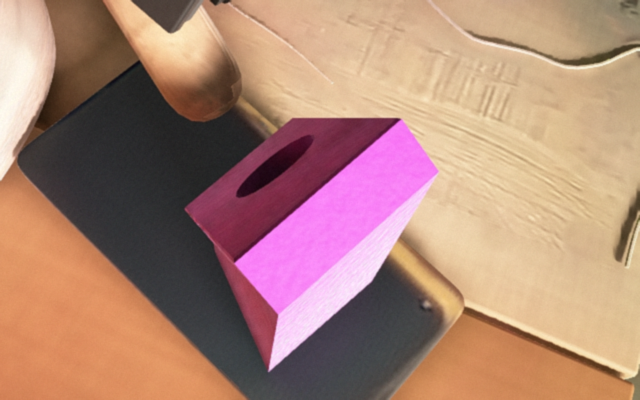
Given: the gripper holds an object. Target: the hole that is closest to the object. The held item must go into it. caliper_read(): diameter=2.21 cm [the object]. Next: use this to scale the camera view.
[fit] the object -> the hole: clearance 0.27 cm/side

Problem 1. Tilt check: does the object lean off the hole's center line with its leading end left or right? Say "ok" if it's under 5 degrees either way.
Left
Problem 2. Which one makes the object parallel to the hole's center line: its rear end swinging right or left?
Left
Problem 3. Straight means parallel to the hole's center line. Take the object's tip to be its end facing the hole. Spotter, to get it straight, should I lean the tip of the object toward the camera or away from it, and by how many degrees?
Toward the camera, 3°
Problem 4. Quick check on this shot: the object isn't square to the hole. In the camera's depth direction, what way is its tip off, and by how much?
Away from the camera, 3°
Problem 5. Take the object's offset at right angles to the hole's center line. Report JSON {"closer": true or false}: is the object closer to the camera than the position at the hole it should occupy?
{"closer": false}
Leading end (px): [221, 112]
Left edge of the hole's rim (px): [235, 196]
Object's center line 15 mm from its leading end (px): [192, 66]
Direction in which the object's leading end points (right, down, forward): [0.49, 0.81, 0.33]
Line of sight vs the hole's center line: 78 degrees
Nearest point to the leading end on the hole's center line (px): [230, 109]
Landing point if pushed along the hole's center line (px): [265, 167]
